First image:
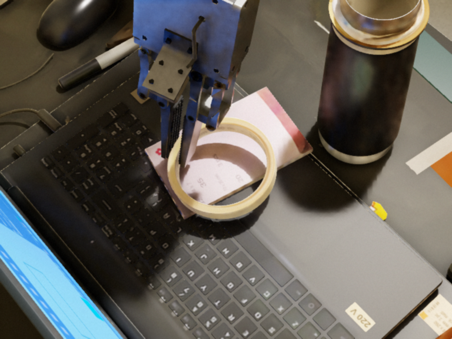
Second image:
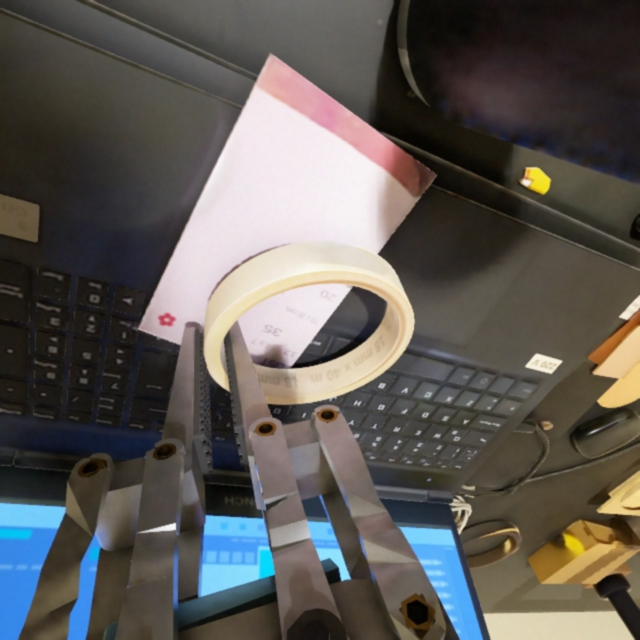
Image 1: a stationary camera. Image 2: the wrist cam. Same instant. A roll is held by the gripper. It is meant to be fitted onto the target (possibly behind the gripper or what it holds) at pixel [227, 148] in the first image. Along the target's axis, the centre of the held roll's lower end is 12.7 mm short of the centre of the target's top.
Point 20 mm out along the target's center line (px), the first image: (226, 138)
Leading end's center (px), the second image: (305, 319)
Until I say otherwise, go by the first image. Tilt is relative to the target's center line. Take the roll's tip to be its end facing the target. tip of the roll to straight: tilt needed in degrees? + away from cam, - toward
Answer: -10°
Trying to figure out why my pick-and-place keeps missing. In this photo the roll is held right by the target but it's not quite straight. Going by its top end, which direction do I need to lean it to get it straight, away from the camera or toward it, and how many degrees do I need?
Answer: Away from the camera, 10°
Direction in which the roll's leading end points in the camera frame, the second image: [-0.16, -0.72, 0.67]
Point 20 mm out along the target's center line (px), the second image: (280, 277)
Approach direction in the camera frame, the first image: [0.05, 0.48, 0.88]
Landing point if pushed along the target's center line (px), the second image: (302, 305)
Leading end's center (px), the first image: (223, 170)
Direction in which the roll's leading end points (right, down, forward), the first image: [0.13, 0.30, 0.94]
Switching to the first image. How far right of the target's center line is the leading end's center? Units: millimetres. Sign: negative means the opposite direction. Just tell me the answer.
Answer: -6
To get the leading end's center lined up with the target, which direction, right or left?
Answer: Right
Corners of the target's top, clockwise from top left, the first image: (142, 148), (267, 85), (313, 148), (183, 217)
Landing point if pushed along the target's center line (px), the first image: (224, 177)
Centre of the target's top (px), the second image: (277, 257)
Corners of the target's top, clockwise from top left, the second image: (271, 48), (438, 175), (280, 382), (133, 330)
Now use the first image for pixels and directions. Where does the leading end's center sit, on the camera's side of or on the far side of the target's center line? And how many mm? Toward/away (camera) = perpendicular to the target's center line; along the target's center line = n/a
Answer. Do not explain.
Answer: 30 mm to the camera's side
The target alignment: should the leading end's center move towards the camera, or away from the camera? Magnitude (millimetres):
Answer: 30 mm away
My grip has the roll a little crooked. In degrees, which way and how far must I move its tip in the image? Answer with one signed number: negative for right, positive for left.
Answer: 6°
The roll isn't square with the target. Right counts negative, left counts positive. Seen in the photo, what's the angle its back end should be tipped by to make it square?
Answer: -6°
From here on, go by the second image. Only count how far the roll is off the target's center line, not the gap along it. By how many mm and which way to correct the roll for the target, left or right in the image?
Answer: 8 mm left
